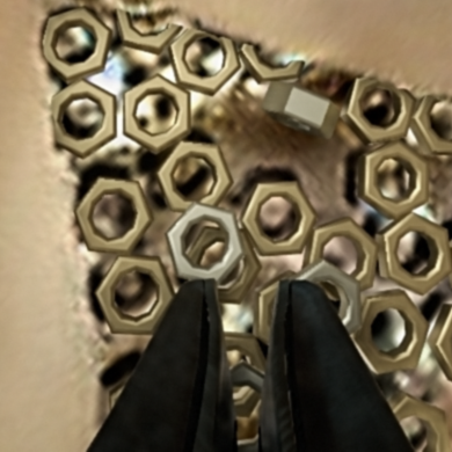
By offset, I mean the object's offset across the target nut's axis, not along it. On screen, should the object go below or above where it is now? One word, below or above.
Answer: above

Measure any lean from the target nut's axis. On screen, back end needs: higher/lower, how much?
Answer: Lower, 5.0°

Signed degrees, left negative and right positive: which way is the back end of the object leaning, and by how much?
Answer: -7.6°

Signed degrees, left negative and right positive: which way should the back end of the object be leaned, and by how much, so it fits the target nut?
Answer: +7.6°
